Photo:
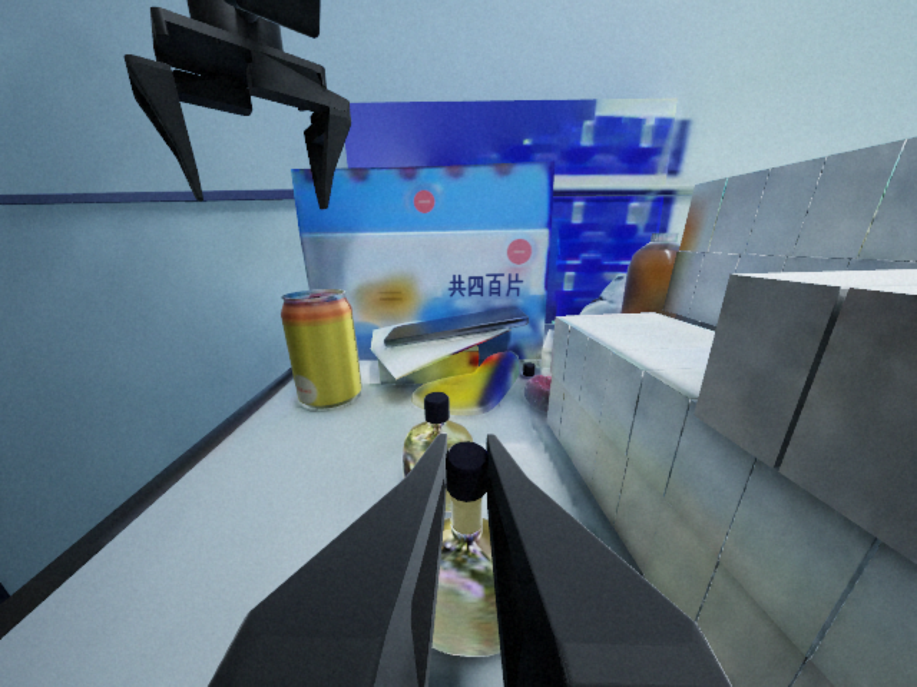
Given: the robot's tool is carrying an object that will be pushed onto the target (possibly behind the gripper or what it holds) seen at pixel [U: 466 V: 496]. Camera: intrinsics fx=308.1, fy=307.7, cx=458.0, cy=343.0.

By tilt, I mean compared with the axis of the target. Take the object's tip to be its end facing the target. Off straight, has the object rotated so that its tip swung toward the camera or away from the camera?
Away from the camera
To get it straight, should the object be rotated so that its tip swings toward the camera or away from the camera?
Toward the camera
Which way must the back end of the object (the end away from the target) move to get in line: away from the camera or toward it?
Away from the camera
